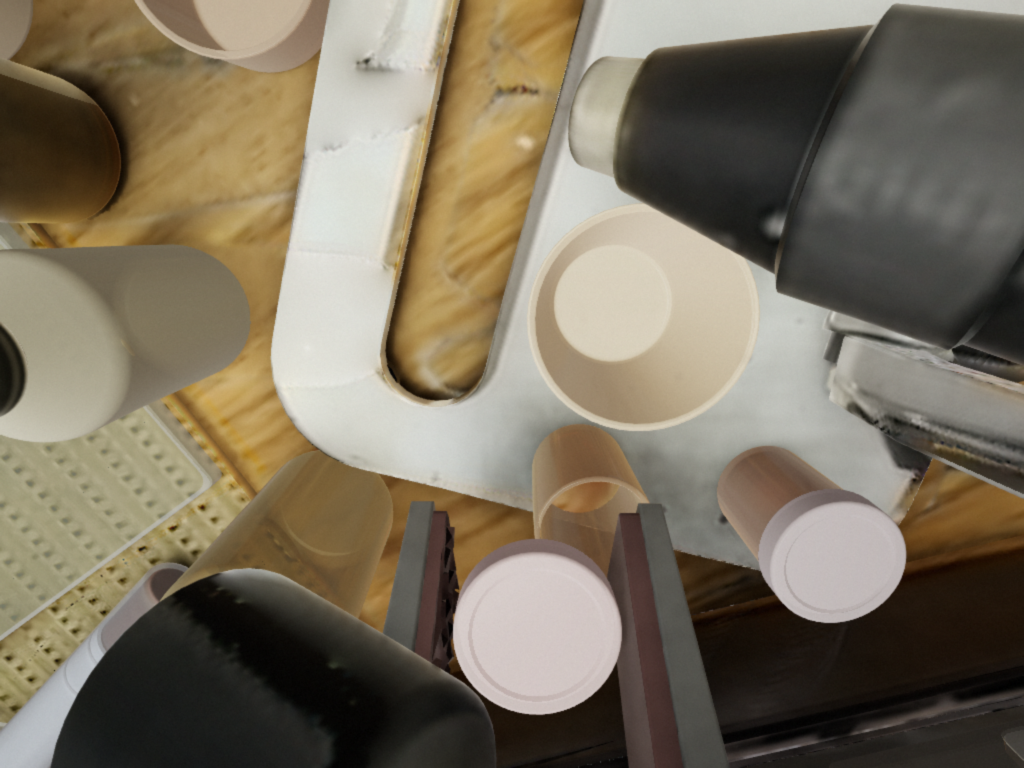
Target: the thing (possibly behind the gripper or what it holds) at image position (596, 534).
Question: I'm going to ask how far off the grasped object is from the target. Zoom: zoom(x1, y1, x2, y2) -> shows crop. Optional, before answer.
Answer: zoom(320, 308, 780, 768)
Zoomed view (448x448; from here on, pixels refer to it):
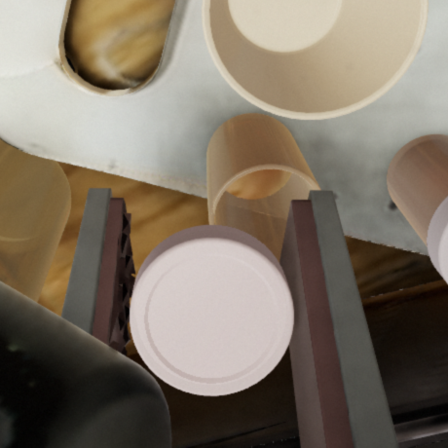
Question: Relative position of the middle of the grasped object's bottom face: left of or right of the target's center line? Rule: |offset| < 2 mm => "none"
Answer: left
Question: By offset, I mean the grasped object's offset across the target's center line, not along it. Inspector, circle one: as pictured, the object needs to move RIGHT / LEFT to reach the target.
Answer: Right
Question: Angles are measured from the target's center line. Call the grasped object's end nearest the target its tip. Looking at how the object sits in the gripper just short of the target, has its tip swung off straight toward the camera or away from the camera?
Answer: Its tip has swung 10° away from the camera.
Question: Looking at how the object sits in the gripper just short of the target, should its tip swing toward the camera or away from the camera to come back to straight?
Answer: Its tip should swing 10° toward the camera.
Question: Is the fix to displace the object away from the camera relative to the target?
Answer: No
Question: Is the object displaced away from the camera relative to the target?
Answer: Yes
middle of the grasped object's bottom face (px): [210, 300]
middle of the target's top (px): [268, 220]
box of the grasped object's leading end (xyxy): [132, 224, 288, 374]
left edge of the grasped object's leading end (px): [133, 312]
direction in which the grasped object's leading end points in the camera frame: [0.02, -0.08, 1.00]
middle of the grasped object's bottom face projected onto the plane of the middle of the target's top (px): [206, 239]
